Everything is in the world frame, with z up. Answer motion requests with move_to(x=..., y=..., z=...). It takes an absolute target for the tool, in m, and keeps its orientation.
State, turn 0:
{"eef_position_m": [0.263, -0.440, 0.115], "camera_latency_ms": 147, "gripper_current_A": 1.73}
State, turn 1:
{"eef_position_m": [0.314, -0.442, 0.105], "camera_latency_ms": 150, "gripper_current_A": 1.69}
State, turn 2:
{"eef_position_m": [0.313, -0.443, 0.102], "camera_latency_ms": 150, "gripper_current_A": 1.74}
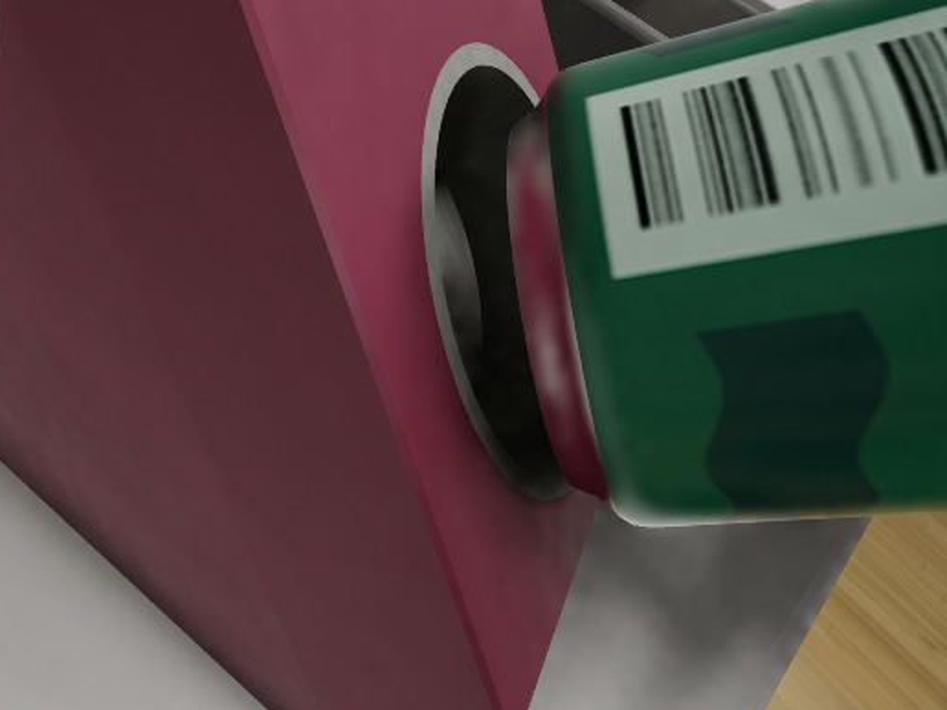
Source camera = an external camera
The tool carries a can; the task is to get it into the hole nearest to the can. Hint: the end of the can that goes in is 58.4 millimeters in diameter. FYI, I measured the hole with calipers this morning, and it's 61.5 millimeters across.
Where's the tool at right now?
[0.313, -0.443, 0.102]
